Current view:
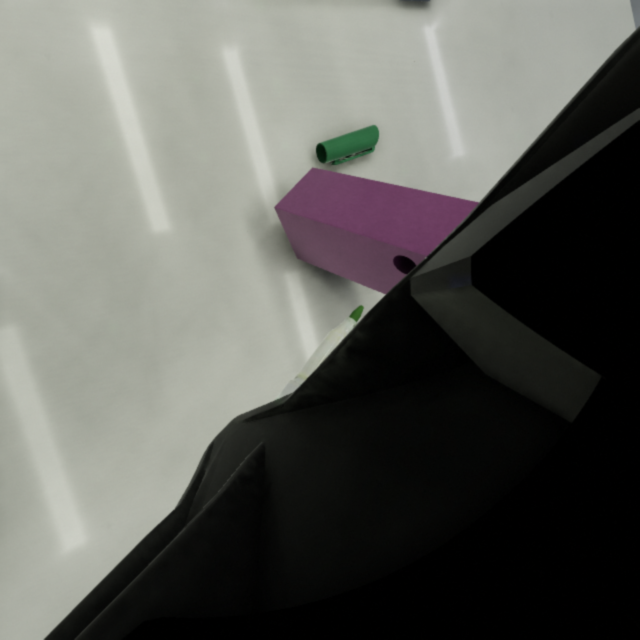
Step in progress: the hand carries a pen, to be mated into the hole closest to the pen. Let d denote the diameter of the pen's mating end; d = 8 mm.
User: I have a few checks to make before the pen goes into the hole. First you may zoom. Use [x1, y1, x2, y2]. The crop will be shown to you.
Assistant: [270, 190, 490, 410]
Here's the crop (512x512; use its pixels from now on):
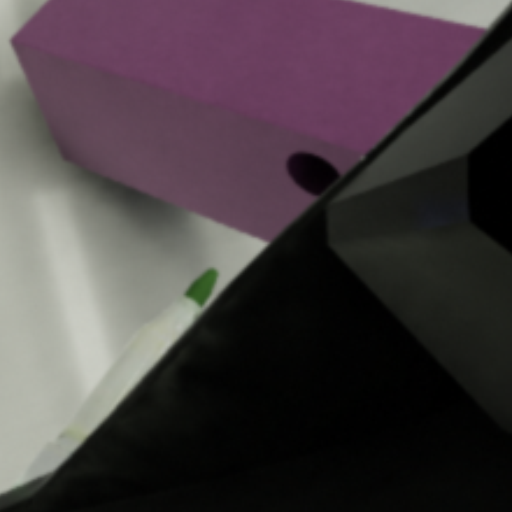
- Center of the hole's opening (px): (314, 175)
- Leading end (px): (215, 270)
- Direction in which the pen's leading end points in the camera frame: [0.56, -0.73, 0.38]
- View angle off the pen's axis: 61°
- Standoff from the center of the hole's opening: 27.2 mm
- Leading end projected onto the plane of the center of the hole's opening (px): (305, 146)
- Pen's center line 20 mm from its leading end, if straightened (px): (139, 374)
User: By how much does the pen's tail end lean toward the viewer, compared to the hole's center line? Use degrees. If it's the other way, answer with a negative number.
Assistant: 4
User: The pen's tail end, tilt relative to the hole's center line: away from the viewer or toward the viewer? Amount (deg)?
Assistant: Toward, 4°
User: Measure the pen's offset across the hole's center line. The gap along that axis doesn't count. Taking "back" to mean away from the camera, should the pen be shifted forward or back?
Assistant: back
